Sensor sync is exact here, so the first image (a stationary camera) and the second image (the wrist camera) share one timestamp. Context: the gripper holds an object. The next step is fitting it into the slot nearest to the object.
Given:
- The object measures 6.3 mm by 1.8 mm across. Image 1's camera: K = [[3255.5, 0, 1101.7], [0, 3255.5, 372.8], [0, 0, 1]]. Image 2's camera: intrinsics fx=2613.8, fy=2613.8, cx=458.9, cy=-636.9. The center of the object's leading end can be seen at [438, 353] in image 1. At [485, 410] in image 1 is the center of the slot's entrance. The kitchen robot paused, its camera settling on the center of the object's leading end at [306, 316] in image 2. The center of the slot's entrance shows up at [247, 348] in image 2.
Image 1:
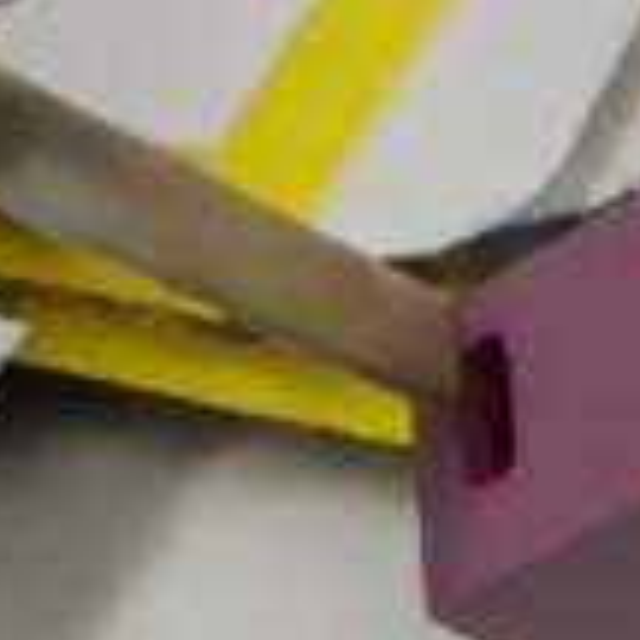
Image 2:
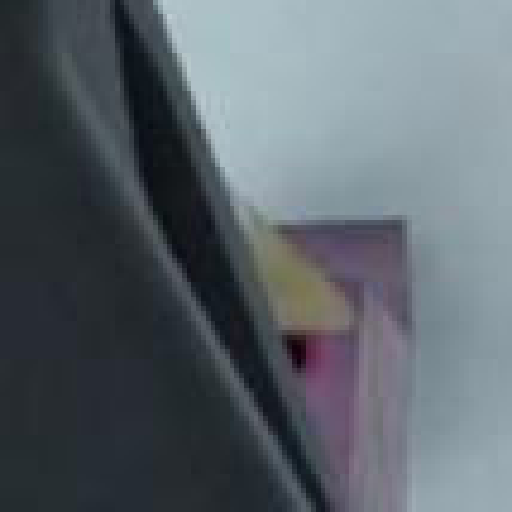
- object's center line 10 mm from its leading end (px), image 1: [276, 274]
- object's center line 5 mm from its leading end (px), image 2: [285, 297]
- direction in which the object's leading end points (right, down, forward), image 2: [0.20, 0.53, 0.82]
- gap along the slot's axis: 1 mm
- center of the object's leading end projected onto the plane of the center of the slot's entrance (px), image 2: [308, 319]
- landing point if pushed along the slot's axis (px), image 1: [449, 359]

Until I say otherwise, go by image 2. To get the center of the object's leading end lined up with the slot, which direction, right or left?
left

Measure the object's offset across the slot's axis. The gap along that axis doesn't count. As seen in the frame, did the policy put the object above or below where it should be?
Above

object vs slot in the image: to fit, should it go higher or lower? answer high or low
low

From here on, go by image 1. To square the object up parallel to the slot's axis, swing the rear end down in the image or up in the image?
up
